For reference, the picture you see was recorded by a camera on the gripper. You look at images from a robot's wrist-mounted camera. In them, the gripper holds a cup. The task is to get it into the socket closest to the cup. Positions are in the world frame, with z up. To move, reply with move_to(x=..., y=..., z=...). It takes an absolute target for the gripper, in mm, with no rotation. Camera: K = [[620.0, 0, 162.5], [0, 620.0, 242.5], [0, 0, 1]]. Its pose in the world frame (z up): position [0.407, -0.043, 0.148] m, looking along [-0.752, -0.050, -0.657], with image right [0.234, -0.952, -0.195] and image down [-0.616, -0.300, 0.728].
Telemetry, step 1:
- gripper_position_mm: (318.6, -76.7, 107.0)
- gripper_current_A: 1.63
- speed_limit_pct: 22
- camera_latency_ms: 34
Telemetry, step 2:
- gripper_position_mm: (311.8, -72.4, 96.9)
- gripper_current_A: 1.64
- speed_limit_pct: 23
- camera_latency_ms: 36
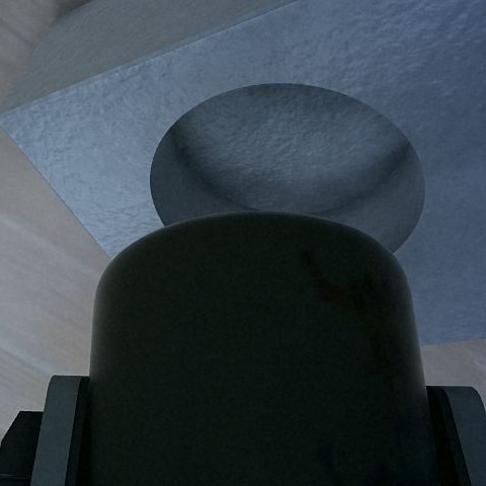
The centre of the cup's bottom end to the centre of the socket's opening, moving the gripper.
move_to(x=308.2, y=-78.7, z=71.0)
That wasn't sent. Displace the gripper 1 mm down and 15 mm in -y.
move_to(x=311.8, y=-87.4, z=95.9)
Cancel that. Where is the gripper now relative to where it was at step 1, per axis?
(-6.8, 4.3, -10.1)
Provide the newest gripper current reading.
1.64 A
